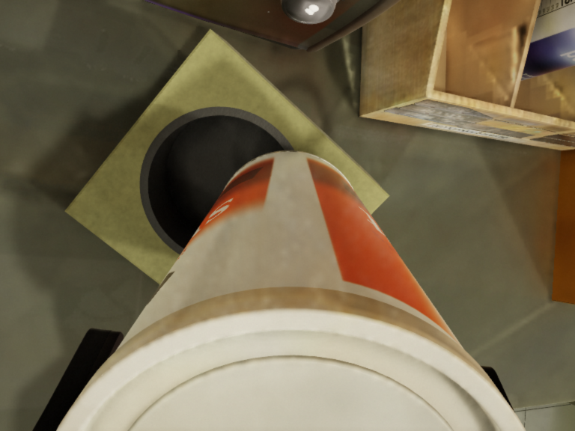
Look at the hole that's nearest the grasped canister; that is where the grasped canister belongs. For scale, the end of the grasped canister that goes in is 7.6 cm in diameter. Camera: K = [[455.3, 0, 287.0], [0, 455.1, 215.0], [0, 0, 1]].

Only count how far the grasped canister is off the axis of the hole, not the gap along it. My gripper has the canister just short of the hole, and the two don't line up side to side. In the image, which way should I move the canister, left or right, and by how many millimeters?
Left, 37.5 mm

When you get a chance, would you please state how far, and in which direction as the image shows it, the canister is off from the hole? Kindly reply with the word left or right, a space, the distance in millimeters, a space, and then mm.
right 37.5 mm

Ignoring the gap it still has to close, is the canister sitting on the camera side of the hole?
No
